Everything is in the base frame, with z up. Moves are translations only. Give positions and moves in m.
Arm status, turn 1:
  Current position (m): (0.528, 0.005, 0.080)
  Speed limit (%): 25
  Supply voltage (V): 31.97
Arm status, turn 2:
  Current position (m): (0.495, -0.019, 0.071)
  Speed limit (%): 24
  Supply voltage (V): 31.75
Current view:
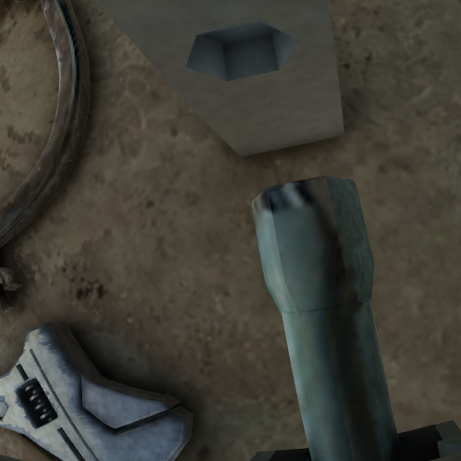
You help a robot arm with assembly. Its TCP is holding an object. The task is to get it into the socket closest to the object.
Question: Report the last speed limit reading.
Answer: 24%
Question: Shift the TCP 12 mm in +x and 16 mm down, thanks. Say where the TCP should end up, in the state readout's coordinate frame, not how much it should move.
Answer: (0.507, -0.019, 0.055)
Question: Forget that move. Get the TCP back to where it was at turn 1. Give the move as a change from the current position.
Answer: (0.033, 0.024, 0.009)
